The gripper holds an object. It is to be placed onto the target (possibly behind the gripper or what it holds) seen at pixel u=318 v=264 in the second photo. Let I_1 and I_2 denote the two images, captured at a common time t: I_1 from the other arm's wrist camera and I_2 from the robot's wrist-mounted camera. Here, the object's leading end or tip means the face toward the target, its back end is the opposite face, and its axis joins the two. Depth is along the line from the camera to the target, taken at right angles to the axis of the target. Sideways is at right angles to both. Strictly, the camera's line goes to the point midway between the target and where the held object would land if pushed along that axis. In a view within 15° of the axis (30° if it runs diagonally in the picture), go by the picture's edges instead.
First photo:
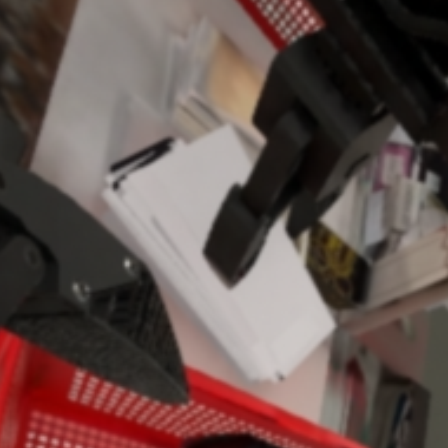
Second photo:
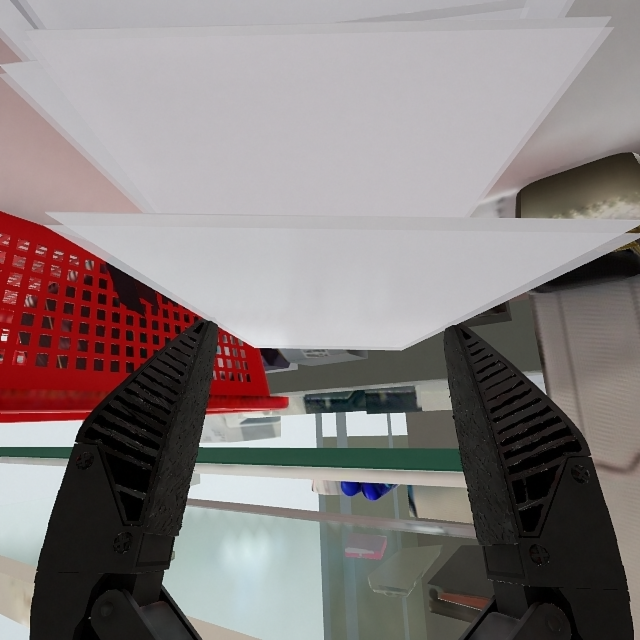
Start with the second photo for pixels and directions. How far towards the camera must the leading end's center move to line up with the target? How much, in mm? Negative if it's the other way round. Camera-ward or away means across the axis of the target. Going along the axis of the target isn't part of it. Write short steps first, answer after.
The second photo: leading end at (331, 320), target at (318, 264)
The first photo: leading end at (258, 260), target at (238, 264)
Let g be the gap along the axis, d the offset away from the second photo's camera, and s the offset to the right in the second photo
s ≈ 3.6 mm
In the second photo it looks 20.7 mm out along the axis: 0.92 g + 0.39 d - 0.01 s = 20.7
In the first photo it looks 5.7 mm across the axis (down is positive): 1.0 d - 0.03 s = 5.7
Solving: g = 20.1 mm, d = 5.8 mm
=> 5.8
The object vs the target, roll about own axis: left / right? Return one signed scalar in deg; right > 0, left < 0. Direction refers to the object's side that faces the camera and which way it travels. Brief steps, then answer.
Across its leading end, its midline runs from (213, 318) to (449, 322)
Matched to the target, that would run from (213, 317) to (448, 322)
So it's rolled about 1° left
=> -1
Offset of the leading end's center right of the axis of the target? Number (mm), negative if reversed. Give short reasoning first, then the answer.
Leading end at (331, 320), target at (318, 264)
Gap along the axis ≈ 20.1 mm
Pushed straight on, it lands at (328, 269)
Its miss has a component of 9.4 px right
Scale that way ≈ 2.64 px/mm
Offset = 9.4 / 2.64 = 3.6 mm
=> 3.6
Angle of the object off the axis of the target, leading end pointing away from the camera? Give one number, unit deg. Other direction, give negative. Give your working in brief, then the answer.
Leading end at (331, 320)
10 mm back along its center line: (330, 346)
If it were straight, that would be at (332, 346)
The difference has a component of 0.4 px away from the camera
At about 0.49 px/mm, that's 0.4 / 0.49 = 0.8 mm
Its back end leans asin(0.8 / 10) = 5° that way, so its leading end points towards the camera
=> -5
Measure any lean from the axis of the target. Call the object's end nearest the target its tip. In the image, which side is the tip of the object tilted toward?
Right
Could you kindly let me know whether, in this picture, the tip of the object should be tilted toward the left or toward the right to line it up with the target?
The tip should be tilted toward the left.
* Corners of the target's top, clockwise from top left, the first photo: (126, 173), (204, 138), (319, 330), (269, 379)
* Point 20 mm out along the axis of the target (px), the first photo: (251, 255)
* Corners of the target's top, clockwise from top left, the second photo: (18, 39), (618, 24), (391, 319), (243, 325)
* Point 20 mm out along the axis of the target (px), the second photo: (321, 316)
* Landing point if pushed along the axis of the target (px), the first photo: (245, 269)
